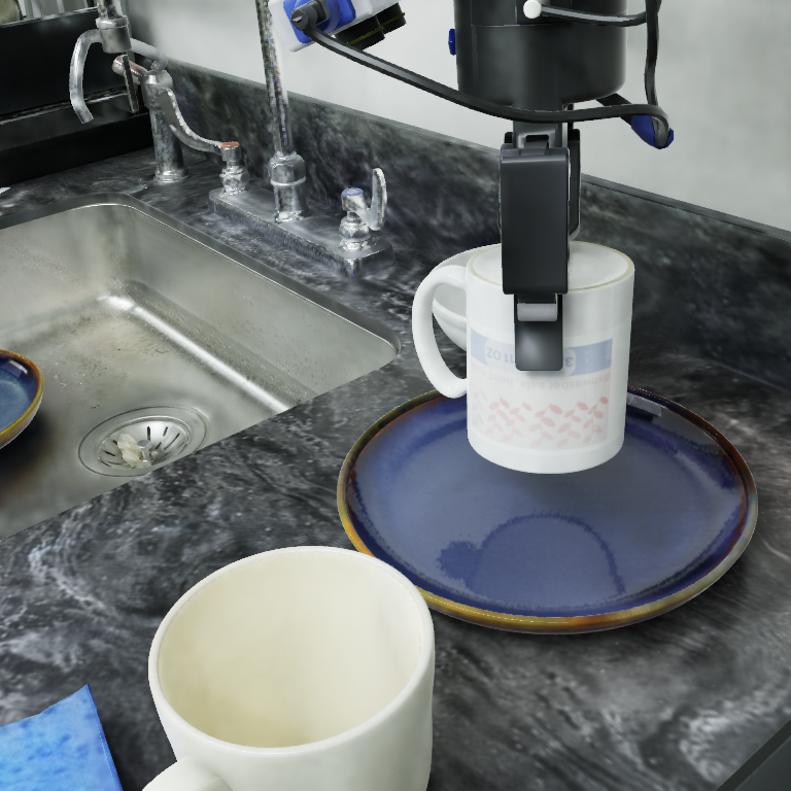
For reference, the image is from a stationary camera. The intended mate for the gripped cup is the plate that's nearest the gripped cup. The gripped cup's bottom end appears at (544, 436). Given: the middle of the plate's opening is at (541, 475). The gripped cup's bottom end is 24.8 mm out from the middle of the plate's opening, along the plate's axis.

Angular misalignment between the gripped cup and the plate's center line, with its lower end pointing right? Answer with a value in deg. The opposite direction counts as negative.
-1

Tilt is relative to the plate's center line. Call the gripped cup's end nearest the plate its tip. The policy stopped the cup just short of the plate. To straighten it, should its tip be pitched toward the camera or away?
Its tip should be pitched away from the camera.

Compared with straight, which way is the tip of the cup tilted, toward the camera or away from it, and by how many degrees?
Toward the camera, 6°

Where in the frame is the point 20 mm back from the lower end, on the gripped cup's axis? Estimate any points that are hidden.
(545, 401)

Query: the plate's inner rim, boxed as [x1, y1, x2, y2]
[344, 375, 751, 616]

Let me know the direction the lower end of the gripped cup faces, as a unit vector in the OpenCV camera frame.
[0.04, 0.90, 0.43]

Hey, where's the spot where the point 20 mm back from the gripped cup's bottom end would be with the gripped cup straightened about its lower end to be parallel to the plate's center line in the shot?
(545, 403)

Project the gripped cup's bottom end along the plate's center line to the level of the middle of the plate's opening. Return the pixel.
(544, 474)
